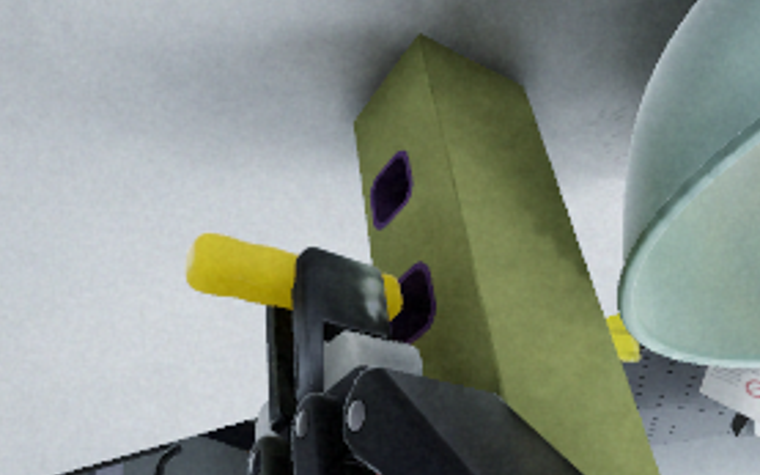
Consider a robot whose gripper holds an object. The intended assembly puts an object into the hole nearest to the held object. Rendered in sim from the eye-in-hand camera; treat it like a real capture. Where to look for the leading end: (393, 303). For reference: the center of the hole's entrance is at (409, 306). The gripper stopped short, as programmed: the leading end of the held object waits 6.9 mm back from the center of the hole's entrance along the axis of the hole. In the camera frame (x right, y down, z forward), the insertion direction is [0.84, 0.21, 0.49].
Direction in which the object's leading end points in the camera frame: [0.85, 0.19, 0.50]
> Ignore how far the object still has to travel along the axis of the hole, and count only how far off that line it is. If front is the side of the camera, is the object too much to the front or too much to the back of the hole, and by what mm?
Too much to the front, 2.8 mm.
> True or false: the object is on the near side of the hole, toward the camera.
True
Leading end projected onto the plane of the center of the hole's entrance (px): (414, 308)
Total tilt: 1°
